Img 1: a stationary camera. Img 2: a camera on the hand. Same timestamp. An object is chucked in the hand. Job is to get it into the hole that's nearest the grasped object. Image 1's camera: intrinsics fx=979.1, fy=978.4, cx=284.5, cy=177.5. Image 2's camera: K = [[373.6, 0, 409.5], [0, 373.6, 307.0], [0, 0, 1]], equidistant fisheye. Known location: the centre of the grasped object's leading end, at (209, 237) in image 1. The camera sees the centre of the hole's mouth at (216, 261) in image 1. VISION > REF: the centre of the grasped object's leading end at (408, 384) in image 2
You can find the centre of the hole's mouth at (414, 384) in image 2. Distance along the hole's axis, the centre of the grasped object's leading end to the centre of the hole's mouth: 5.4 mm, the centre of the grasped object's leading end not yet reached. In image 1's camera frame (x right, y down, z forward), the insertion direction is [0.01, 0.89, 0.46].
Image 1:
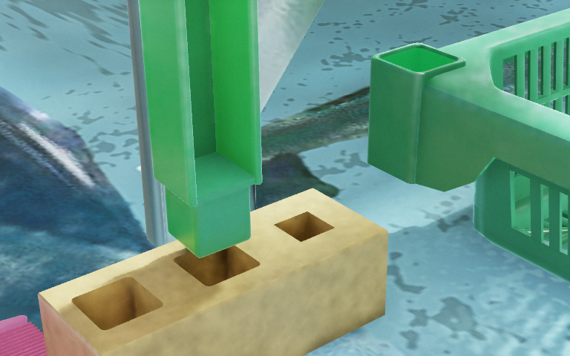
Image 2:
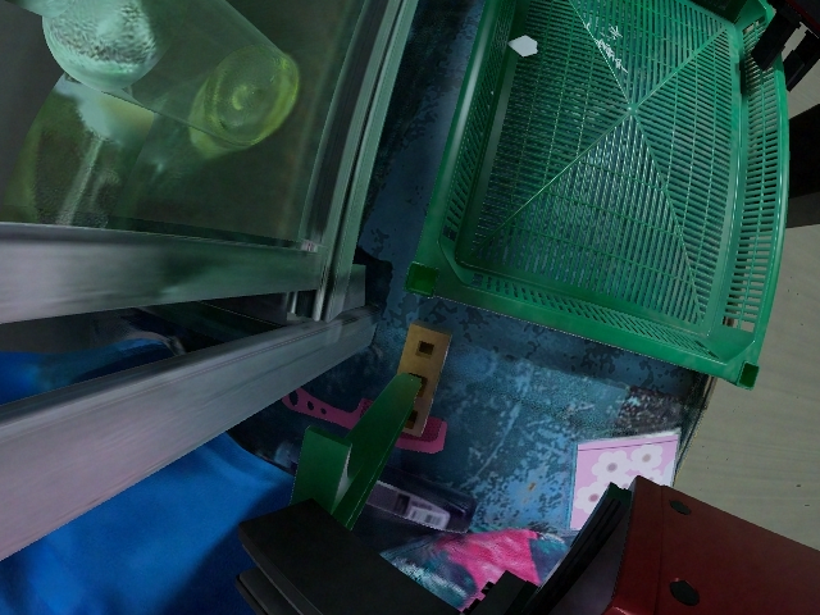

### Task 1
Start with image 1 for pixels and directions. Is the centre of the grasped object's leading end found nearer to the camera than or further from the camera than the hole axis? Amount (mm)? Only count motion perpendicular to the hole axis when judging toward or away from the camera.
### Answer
further, 3.9 mm

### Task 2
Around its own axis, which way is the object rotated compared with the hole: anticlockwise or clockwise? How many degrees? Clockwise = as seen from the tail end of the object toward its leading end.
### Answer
clockwise, 3°

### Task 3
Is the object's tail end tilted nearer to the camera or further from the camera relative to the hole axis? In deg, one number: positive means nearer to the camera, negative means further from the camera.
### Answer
1

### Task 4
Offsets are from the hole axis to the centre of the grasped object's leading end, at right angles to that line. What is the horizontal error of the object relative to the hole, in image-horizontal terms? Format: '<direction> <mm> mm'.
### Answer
left 1.5 mm
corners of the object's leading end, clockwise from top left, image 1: (166, 233), (219, 214), (253, 240), (198, 261)
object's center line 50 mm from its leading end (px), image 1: (199, 60)
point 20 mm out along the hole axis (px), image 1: (213, 195)
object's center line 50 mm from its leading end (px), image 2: (394, 406)
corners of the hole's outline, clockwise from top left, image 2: (407, 371), (428, 378), (422, 397), (401, 391)
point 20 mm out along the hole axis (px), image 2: (409, 392)
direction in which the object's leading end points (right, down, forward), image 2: [0.18, -0.10, 0.98]
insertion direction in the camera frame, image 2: [0.20, -0.08, 0.98]
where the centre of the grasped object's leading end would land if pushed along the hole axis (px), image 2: (410, 382)
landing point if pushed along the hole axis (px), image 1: (210, 254)

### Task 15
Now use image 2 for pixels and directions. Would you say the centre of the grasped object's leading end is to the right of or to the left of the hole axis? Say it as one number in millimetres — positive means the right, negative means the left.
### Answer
-3.7

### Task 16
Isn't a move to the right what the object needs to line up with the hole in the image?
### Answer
Yes
